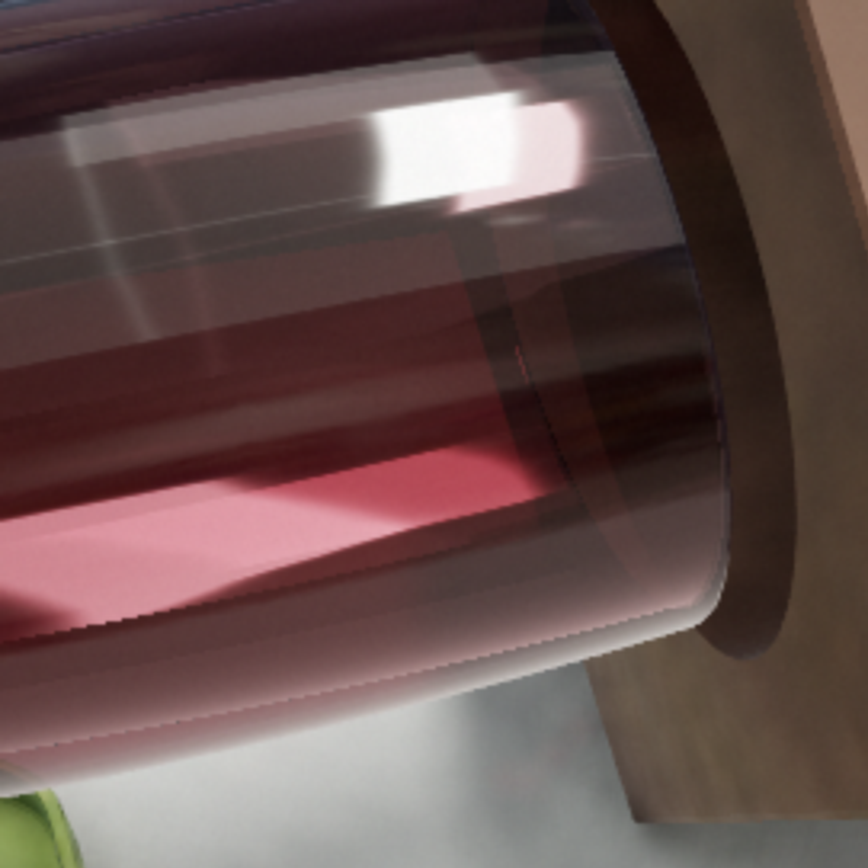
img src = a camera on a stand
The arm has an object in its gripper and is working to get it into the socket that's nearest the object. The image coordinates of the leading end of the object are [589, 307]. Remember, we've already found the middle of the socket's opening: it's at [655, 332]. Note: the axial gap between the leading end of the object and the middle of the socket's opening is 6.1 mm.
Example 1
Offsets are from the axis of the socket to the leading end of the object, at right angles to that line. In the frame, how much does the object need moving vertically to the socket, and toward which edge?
4.0 mm, toward the bottom edge
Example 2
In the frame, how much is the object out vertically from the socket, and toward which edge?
4.0 mm, toward the top edge
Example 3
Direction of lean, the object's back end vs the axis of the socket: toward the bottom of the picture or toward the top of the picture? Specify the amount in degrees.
down, 2 degrees
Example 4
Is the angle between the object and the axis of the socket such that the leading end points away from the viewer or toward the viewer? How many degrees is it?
away, 2 degrees
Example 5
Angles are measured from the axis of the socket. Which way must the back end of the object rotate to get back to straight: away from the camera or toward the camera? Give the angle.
Away from the camera, 2°
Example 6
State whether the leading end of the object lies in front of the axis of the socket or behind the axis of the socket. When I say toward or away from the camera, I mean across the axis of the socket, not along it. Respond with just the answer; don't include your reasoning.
behind
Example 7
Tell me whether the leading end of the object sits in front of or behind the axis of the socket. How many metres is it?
behind, 0.0027 m
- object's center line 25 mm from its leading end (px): [366, 352]
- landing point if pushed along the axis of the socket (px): [640, 298]
